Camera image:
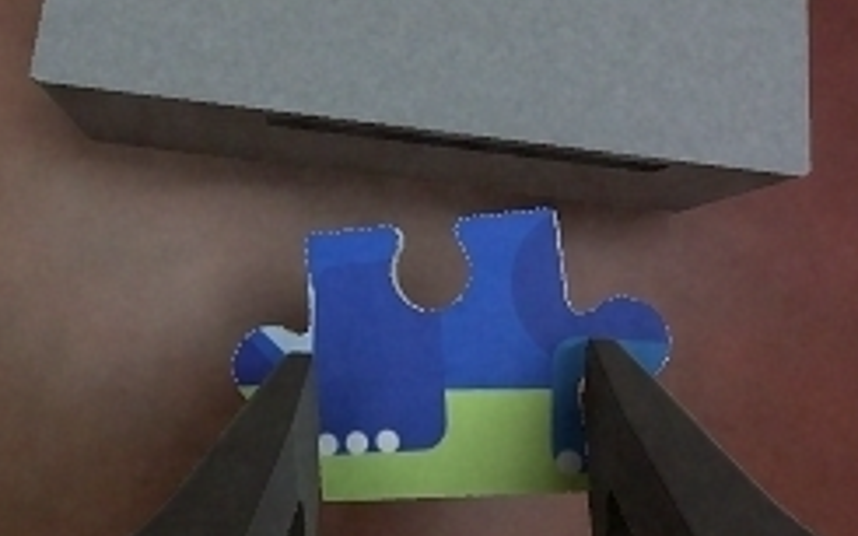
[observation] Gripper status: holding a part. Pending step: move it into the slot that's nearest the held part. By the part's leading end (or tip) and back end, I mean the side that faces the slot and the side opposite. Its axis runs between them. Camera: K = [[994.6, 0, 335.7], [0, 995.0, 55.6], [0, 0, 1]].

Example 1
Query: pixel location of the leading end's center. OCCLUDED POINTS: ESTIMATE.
(427, 222)

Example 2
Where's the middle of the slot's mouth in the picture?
(466, 145)

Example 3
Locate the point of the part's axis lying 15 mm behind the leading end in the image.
(441, 357)

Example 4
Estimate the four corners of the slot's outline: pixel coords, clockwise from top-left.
(267, 115), (671, 165), (653, 173), (266, 125)

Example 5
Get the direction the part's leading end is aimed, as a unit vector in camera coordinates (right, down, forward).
[-0.07, -0.95, 0.29]

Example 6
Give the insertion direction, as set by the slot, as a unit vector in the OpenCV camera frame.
[0.11, -0.96, 0.27]

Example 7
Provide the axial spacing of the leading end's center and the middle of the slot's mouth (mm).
12.3

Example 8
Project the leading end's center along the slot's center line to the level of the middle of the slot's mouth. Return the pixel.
(436, 120)

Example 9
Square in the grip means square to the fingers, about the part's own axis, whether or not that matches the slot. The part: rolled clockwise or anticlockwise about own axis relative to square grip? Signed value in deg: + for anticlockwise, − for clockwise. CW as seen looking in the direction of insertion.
12

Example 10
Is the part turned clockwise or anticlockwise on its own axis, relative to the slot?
Anticlockwise

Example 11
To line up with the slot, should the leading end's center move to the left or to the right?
Right

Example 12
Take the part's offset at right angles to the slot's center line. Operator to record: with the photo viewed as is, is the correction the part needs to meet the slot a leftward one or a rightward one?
Rightward

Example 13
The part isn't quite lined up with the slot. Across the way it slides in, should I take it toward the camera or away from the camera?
away

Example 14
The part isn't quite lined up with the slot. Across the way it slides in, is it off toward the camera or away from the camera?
toward

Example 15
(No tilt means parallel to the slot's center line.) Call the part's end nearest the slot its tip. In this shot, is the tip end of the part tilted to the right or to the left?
It's tilted to the left.

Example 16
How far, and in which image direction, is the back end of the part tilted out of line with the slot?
10° to the right
